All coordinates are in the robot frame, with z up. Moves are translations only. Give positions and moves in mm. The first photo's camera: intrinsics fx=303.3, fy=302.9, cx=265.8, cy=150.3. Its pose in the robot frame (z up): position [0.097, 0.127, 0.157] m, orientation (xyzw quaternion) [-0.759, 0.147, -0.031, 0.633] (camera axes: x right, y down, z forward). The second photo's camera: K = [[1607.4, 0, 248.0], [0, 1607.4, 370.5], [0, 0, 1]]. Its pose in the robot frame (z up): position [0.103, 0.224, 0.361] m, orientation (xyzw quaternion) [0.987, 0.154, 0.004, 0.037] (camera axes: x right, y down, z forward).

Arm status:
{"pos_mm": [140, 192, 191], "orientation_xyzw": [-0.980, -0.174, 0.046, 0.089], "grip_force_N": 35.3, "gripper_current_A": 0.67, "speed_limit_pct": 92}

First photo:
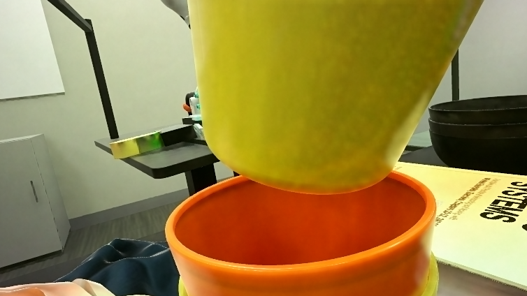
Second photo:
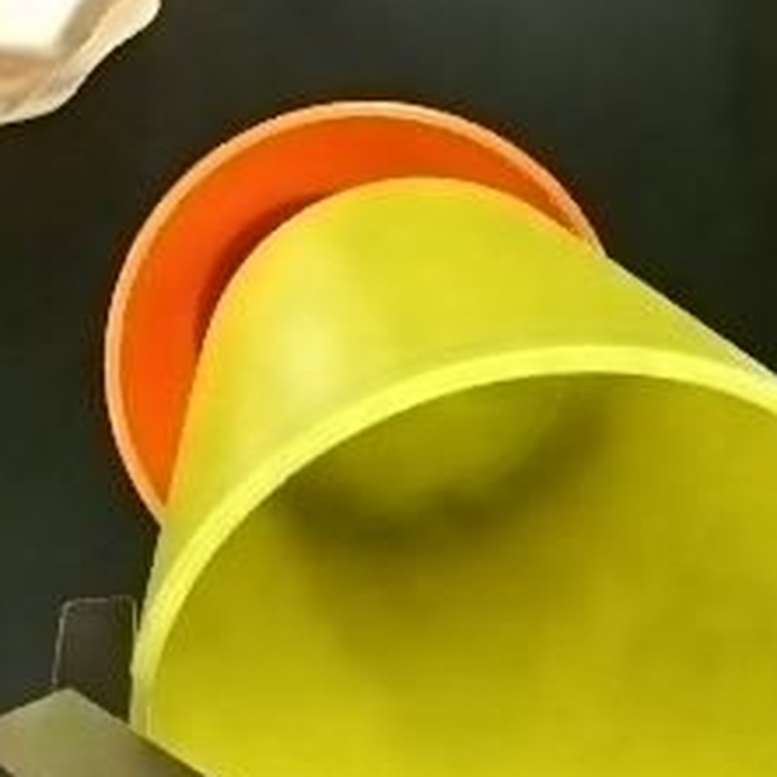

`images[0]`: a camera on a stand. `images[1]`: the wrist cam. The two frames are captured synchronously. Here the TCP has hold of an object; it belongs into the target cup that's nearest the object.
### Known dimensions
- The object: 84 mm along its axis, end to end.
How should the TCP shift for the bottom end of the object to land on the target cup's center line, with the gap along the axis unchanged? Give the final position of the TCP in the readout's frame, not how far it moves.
[136, 189, 191]
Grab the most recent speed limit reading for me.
92%
